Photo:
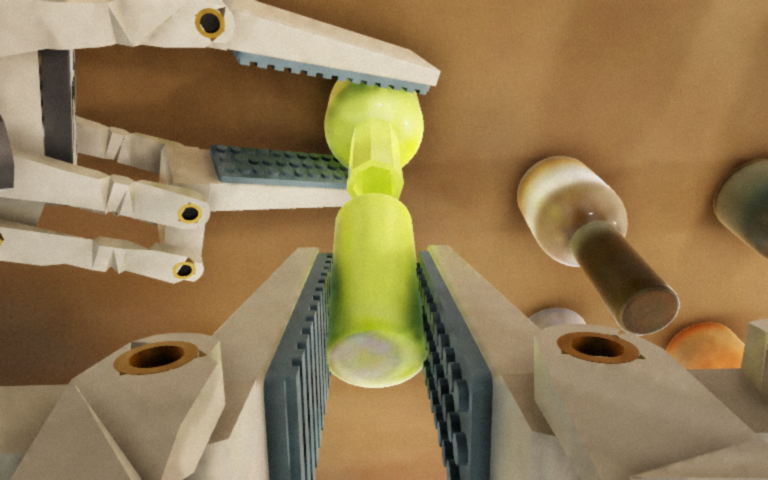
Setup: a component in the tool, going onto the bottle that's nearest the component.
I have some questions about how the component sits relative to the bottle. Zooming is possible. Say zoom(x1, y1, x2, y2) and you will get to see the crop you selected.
zoom(270, 140, 530, 400)
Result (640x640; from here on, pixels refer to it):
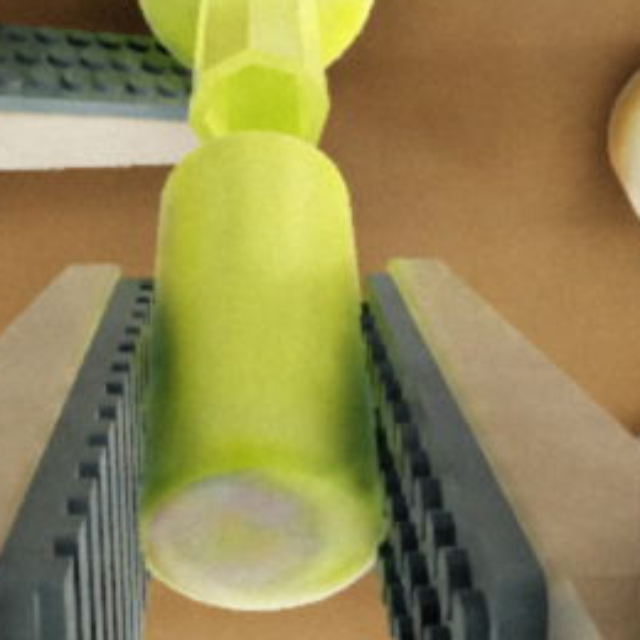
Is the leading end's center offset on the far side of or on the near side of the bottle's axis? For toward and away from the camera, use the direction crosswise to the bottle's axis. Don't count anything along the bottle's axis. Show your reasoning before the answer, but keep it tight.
Leading end at (255, 202), bottle at (258, 114)
Gap along the axis ≈ 6.4 mm
Pushed straight on, it lands at (254, 171)
Its miss has a component of 57.3 px to the far side
Scale that way ≈ 9.84 px/mm
Offset = 57.3 / 9.84 = 5.8 mm
Final answer: far side
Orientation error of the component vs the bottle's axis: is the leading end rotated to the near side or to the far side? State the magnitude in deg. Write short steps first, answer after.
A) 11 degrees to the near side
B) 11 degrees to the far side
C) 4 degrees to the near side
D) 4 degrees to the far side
Leading end at (255, 202)
30 mm back along its center line: (259, 464)
If it were straight, that would be at (259, 405)
The difference has a component of 64.2 px to the far side
At about 11.42 px/mm, that's 64.2 / 11.42 = 5.6 mm
Its tail end leans asin(5.6 / 30) = 11° that way, so its leading end points to the near side
Final answer: A
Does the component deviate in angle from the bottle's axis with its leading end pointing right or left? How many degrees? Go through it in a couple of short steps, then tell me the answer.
Leading end at (255, 202)
30 mm back along its center line: (259, 464)
If it were straight, that would be at (259, 405)
The difference has a component of 2.0 px left
At about 14.35 px/mm, that's 2.0 / 14.35 = 0.1 mm
Its tail end leans asin(0.1 / 30) = 0° that way
Final answer: 0 degrees
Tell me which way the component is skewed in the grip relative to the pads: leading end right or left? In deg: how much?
0 degrees
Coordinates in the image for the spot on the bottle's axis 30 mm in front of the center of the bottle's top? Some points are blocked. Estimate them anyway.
(263, 284)
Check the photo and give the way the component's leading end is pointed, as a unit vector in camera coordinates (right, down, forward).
[-0.03, -0.65, 0.76]
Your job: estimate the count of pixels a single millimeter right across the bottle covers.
10.9
